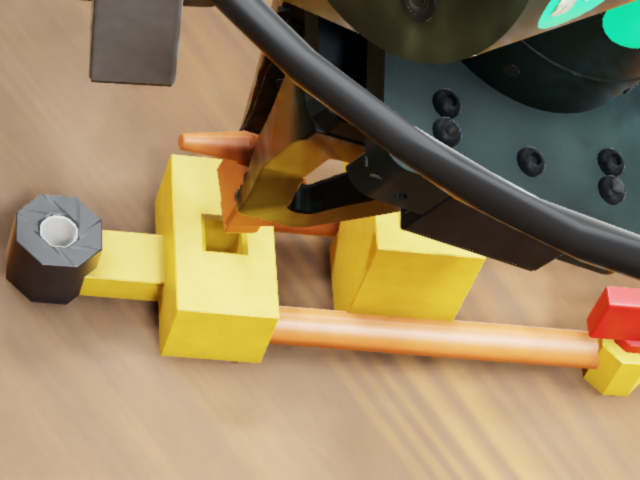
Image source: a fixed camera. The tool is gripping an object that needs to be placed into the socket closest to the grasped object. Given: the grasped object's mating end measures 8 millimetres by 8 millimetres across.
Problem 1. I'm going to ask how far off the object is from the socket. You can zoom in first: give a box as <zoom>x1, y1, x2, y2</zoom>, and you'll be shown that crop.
<zoom>190, 180, 300, 290</zoom>
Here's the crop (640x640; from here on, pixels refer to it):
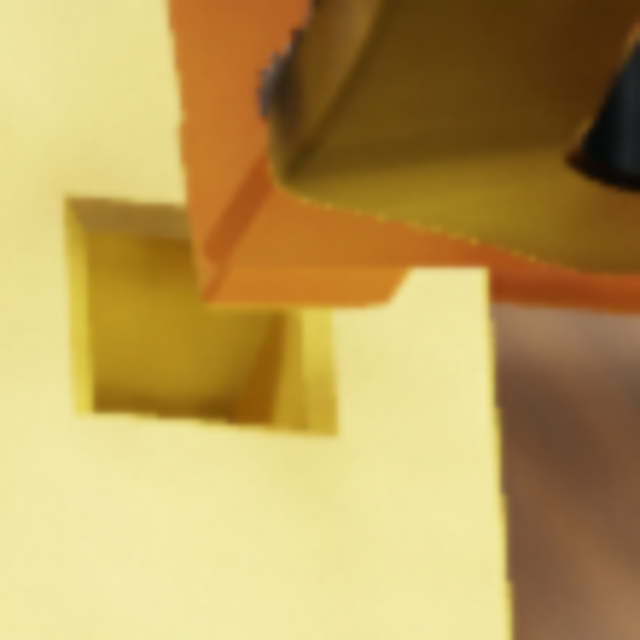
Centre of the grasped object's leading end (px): (263, 246)
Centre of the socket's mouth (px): (200, 316)
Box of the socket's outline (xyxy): [77, 207, 324, 426]
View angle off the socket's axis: 37°
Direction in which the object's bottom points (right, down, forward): [-0.31, 0.43, 0.85]
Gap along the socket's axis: 4.1 mm
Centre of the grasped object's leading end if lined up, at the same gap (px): (222, 258)
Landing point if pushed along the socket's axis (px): (241, 304)

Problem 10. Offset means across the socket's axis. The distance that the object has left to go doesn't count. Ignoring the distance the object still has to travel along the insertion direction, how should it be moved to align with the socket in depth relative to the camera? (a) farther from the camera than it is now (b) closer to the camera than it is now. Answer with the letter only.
b

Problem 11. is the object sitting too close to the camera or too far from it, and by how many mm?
too far from the camera, 1.3 mm

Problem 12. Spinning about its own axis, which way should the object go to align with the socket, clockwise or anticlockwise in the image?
It should go clockwise.
